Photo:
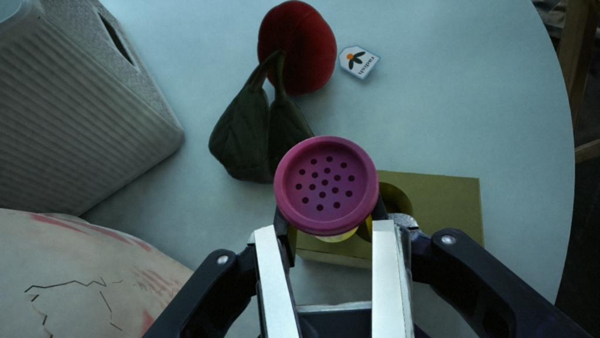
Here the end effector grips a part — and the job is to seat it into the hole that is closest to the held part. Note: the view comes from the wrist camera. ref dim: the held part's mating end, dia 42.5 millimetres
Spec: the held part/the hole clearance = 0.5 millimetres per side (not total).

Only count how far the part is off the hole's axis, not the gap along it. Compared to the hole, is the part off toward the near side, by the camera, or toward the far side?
Toward the near side, 5.8 mm.
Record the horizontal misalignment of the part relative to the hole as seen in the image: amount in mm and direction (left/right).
30.4 mm left
